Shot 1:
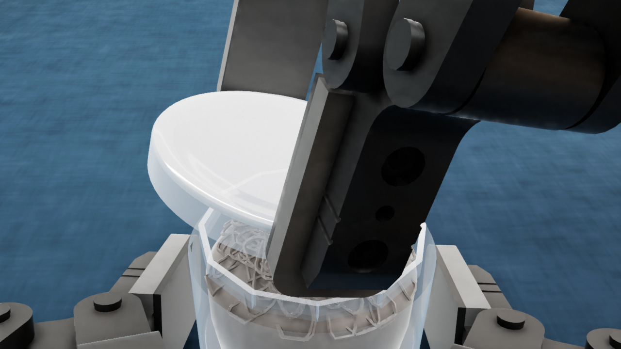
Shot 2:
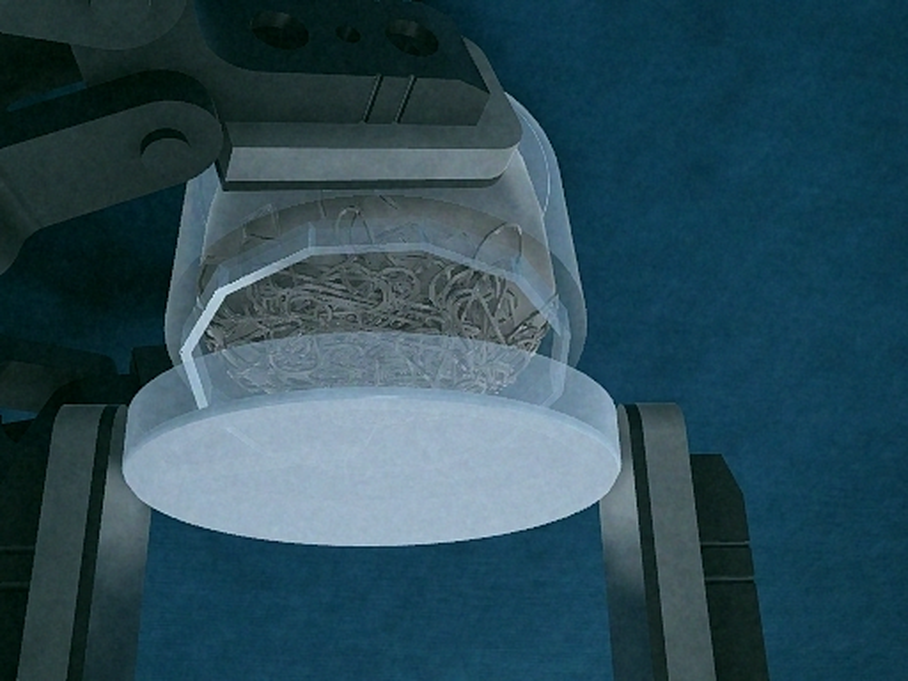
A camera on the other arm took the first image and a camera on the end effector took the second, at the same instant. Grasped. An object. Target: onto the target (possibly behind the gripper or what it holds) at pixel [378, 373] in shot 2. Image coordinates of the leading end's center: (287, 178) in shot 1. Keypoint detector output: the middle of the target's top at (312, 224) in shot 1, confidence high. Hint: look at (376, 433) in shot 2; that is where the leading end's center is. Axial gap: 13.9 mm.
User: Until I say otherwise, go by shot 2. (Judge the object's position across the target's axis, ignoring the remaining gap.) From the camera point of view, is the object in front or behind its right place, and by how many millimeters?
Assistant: In front, 6.2 mm

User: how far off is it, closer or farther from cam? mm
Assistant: closer, 6.2 mm

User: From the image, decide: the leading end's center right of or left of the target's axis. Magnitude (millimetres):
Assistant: Left, 0.5 mm

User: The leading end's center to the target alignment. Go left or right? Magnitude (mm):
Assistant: Right, 0.5 mm

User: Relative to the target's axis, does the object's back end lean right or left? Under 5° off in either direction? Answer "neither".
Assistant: neither

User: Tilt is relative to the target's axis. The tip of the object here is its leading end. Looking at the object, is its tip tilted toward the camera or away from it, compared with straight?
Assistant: toward

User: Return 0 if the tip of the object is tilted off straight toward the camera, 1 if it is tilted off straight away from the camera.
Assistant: 0
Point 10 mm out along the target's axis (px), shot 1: (313, 189)
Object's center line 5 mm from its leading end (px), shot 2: (376, 471)
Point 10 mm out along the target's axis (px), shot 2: (379, 434)
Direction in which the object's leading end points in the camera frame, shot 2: [-0.03, -0.91, 0.42]
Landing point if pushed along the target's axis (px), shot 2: (375, 346)
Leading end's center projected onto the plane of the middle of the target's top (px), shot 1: (287, 229)
